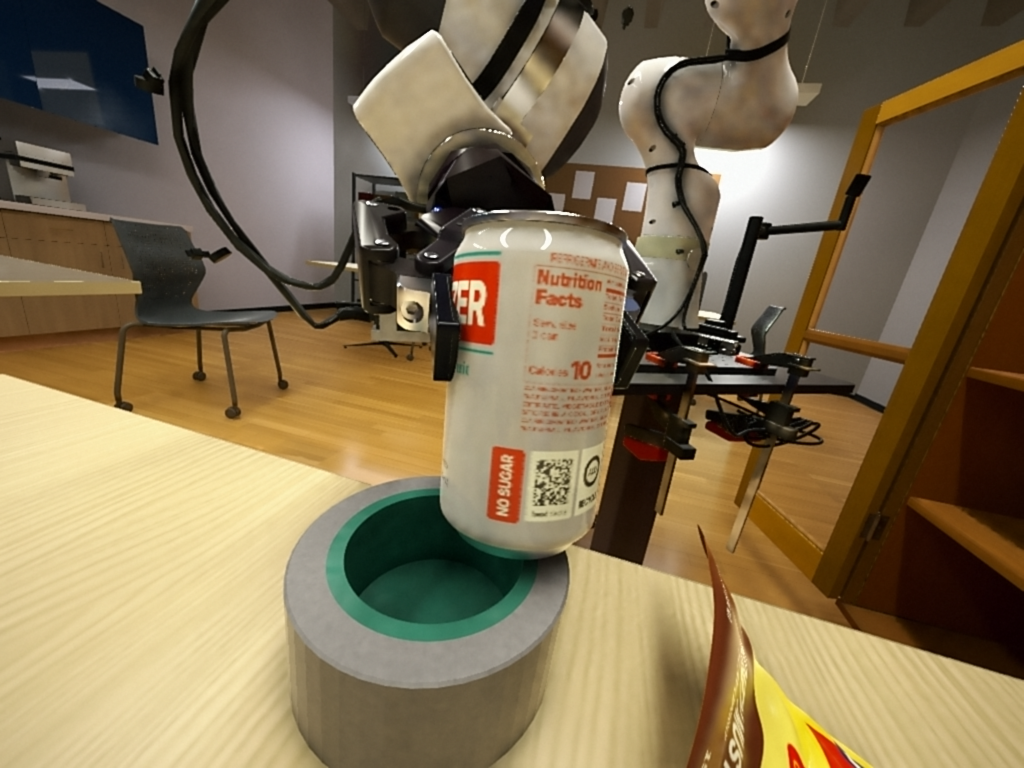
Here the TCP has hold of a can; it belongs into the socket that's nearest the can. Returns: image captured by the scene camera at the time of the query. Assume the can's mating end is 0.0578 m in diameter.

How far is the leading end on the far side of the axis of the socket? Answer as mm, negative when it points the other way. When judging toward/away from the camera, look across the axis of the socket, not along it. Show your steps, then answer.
Leading end at (515, 522), socket at (438, 545)
Gap along the axis ≈ 4.3 mm
Pushed straight in, it lands at (514, 531)
Its miss has a component of 22.2 px farther from the camera
Scale that way ≈ 1.87 px/mm
Offset = 22.2 / 1.87 = 11.9 mm
Final answer: 11.9
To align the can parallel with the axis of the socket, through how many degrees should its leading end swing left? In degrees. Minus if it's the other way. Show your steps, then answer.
Leading end at (515, 522)
50 mm back along its center line: (527, 394)
If it were straight, that would be at (535, 399)
The difference has a component of 6.4 px left
At about 2.84 px/mm, that's 6.4 / 2.84 = 2.3 mm
Its top leans asin(2.3 / 50) = 3° that way, so its leading end points right
Final answer: 3
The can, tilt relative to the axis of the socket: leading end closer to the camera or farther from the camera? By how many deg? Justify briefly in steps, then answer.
If it were straight, the can would be seen about 53° from end-on
It's seen about 60° from end-on
Its top leans 60 - 53 = 7° farther from the camera, so its leading end points closer to the camera
Final answer: closer, 7 degrees
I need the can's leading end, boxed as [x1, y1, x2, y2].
[453, 494, 577, 561]
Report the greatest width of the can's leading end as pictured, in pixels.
125 px
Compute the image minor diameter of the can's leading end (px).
66 px
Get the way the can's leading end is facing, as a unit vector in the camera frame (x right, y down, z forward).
[-0.09, 0.98, 0.17]
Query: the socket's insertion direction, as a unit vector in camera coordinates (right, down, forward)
[-0.13, 0.95, 0.29]
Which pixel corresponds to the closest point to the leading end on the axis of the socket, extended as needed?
(438, 535)
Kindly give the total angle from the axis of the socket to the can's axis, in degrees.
8 degrees
